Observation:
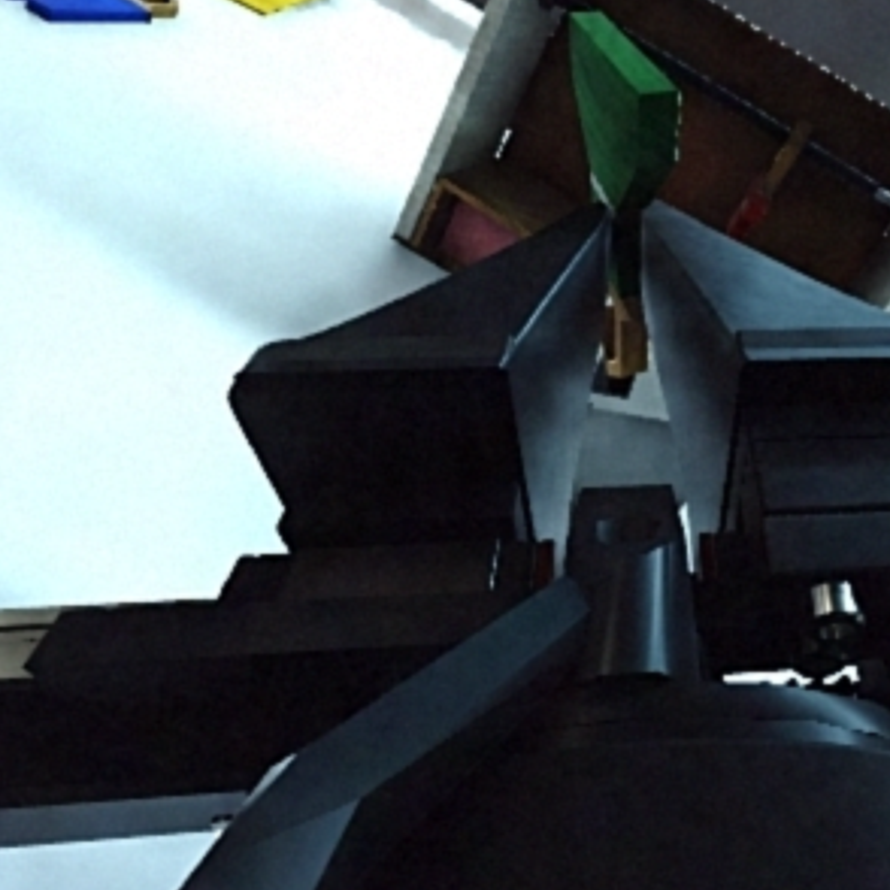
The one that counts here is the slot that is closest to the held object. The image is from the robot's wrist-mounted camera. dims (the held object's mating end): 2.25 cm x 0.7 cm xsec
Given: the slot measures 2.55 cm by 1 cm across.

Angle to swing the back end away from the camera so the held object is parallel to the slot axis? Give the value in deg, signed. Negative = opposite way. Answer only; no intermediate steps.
+1
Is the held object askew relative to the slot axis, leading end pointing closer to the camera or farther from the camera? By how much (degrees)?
1° farther
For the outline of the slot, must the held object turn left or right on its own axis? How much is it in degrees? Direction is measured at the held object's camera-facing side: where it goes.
33° left
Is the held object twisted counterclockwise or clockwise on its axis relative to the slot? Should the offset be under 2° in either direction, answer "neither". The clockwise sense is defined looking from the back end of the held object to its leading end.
Counterclockwise
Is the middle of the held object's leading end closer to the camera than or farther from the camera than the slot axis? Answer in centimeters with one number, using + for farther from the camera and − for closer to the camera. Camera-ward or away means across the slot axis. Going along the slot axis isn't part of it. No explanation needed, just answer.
-1.12
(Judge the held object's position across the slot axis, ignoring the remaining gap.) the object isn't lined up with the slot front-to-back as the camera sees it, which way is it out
forward, toward the camera
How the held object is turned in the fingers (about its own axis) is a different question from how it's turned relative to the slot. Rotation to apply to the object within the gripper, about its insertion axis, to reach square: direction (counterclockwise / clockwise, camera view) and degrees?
clockwise, 18°
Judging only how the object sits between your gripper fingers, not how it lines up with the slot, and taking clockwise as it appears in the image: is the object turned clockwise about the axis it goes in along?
No
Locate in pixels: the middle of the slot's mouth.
(621, 357)
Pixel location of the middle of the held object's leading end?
(620, 372)
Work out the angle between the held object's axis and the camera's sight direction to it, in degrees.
42
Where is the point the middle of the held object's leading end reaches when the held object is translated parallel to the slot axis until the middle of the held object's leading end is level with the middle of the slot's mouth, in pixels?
(621, 388)
